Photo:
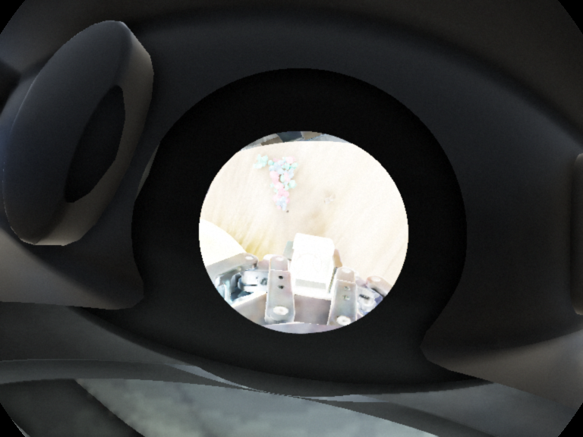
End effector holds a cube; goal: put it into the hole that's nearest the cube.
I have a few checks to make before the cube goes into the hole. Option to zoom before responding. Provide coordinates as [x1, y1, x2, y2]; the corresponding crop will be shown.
[260, 210, 360, 310]
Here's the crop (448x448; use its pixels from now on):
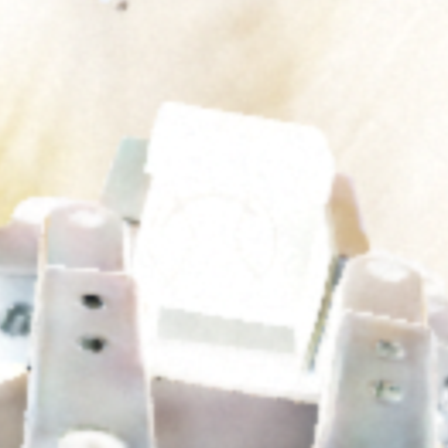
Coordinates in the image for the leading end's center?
(213, 287)
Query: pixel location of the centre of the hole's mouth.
(234, 318)
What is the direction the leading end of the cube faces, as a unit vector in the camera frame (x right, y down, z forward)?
[-0.16, 0.98, 0.12]
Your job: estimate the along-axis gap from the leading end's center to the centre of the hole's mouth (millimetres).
7.8 mm
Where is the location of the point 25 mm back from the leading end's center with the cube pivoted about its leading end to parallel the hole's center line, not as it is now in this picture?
(227, 152)
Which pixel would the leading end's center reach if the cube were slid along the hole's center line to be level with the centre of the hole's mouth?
(208, 327)
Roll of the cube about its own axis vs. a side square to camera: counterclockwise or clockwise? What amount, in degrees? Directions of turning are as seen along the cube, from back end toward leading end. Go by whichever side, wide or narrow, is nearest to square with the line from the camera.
Counterclockwise, 3°
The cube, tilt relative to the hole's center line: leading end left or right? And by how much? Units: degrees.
Left, 5°
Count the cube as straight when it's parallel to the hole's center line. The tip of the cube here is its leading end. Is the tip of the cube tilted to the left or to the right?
The tip is tilted to the left.
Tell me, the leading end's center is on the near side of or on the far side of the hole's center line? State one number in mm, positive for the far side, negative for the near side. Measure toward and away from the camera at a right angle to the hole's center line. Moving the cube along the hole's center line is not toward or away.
-6.7
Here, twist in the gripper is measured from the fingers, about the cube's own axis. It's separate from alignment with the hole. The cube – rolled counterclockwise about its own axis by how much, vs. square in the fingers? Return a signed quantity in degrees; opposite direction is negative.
-1
